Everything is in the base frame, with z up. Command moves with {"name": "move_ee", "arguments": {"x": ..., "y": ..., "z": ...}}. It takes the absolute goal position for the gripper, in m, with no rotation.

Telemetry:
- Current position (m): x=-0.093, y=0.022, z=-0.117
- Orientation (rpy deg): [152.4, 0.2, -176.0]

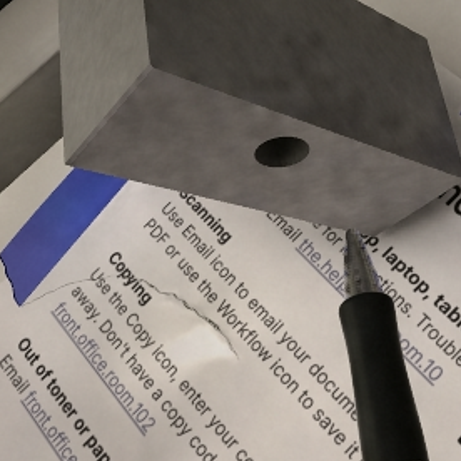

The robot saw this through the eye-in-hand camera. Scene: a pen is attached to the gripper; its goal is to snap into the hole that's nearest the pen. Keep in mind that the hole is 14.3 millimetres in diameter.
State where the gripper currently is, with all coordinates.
x=-0.093, y=0.022, z=-0.117

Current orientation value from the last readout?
[152.4, 0.2, -176.0]

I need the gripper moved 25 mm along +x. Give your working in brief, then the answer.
Now at x=-0.093, y=0.022, z=-0.117
Move by x=0.025, y=0.000, z=0.000
x: -0.093 + 0.025 = -0.068
y: 0.022 + 0.000 = 0.022
z: -0.117 + 0.000 = -0.117
So: {"name": "move_ee", "arguments": {"x": -0.068, "y": 0.022, "z": -0.117}}
